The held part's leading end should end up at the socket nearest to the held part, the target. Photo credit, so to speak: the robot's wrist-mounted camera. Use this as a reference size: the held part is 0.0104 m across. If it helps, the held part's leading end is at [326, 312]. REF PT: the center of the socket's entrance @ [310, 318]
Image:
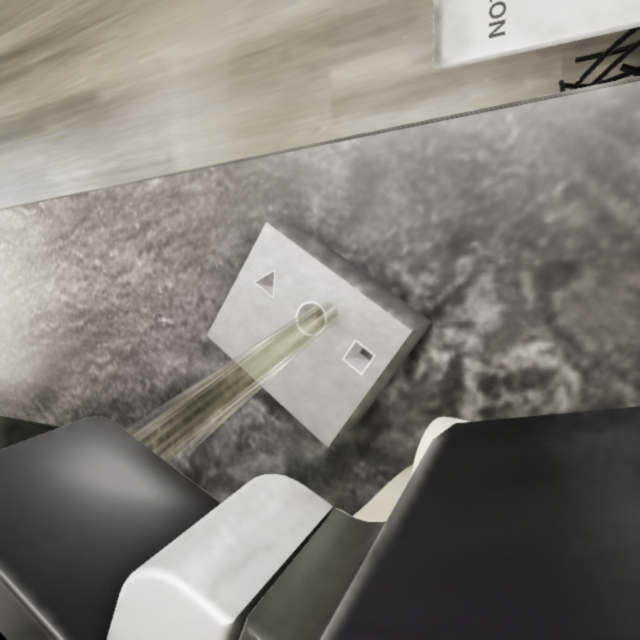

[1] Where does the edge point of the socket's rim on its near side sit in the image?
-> [324, 316]
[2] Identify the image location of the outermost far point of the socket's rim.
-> [297, 321]
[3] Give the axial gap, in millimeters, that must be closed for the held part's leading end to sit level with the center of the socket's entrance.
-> 1.5 mm
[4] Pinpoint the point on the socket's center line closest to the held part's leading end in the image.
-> [309, 318]
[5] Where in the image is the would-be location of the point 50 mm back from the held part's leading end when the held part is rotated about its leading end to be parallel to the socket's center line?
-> [258, 324]
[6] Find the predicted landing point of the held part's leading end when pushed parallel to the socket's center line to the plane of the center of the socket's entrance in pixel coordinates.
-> [327, 312]
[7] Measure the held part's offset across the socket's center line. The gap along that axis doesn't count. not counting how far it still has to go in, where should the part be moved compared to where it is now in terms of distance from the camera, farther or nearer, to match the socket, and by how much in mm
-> farther, 8.6 mm
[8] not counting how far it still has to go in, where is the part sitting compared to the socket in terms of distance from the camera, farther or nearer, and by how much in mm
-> nearer, 8.6 mm
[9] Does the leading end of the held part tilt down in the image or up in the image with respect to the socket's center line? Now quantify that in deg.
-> Up, 9°
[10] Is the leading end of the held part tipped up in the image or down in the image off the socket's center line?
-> Up
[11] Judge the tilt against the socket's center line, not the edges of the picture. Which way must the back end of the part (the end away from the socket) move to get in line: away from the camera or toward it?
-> Away from the camera
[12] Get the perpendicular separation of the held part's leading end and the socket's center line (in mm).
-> 8.7 mm
